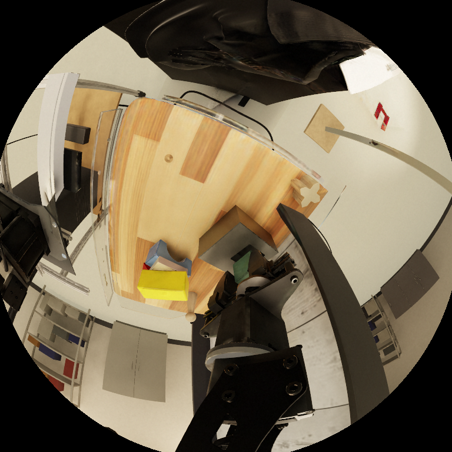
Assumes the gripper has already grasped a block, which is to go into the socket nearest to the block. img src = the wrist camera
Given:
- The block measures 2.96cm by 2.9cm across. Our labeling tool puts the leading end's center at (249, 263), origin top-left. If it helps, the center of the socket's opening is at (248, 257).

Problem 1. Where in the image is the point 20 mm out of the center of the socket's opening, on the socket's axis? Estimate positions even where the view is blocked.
(251, 270)
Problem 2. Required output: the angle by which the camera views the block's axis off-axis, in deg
40
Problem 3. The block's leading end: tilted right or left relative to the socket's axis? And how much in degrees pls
2 degrees left
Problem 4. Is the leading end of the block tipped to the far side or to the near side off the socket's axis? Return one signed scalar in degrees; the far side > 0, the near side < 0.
12
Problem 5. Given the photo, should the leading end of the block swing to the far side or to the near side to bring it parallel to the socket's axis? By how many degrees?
12 degrees to the near side
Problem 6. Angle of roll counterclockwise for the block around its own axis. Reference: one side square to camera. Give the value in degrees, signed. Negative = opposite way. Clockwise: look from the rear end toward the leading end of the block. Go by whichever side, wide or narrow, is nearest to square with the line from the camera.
29
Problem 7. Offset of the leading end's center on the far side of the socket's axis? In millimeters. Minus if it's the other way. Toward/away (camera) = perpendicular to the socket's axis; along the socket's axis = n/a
4.8
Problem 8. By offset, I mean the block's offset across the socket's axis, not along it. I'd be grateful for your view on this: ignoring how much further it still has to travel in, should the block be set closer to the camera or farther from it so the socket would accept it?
closer
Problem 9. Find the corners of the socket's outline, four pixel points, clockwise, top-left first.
(229, 258), (249, 243), (265, 255), (246, 268)
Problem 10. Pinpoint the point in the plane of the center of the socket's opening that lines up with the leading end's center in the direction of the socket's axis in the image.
(248, 259)
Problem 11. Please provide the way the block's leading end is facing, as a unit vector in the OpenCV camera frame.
[-0.06, -0.43, 0.90]
